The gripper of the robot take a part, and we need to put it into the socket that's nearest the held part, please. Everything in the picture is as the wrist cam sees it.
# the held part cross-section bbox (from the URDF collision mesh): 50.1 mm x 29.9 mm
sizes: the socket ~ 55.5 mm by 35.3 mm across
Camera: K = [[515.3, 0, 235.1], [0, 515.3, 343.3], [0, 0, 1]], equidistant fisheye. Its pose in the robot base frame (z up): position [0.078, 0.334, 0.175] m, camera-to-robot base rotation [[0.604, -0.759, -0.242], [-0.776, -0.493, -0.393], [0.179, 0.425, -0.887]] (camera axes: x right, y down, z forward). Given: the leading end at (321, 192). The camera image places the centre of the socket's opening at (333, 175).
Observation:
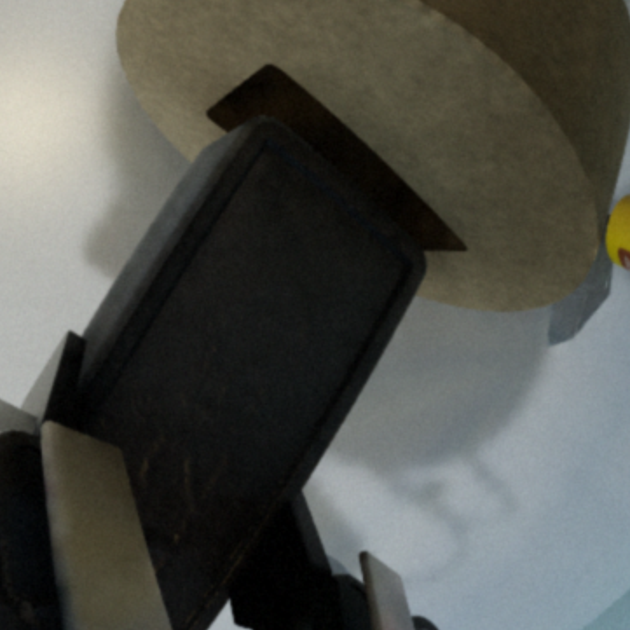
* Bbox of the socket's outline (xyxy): [202, 60, 471, 251]
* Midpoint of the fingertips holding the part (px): (160, 424)
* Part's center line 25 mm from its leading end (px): (263, 287)
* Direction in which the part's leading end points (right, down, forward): [0.52, -0.85, 0.05]
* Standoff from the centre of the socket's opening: 2.5 mm
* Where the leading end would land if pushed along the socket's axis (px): (326, 183)

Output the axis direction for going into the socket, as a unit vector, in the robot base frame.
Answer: [0.94, 0.00, -0.34]

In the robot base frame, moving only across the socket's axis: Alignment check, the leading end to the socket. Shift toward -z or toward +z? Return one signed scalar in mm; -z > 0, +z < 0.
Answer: -4.9

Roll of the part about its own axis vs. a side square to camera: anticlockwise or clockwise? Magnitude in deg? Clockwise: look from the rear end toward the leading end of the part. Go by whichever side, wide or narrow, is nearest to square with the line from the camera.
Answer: 23 degrees clockwise

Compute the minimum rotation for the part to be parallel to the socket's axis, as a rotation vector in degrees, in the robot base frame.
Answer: [0, 1, 0]

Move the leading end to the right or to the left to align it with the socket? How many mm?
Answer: 0.4 mm right

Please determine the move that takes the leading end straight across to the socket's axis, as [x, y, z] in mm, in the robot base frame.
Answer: [1.8, 1.8, 4.9]

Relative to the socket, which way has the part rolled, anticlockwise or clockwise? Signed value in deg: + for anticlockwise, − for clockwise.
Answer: 0

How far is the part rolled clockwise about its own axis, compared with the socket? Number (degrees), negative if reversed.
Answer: 0

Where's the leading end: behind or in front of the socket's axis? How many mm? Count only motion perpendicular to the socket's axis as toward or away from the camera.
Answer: 5.5 mm behind

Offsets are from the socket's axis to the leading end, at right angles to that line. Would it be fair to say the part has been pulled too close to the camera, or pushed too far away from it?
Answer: pushed
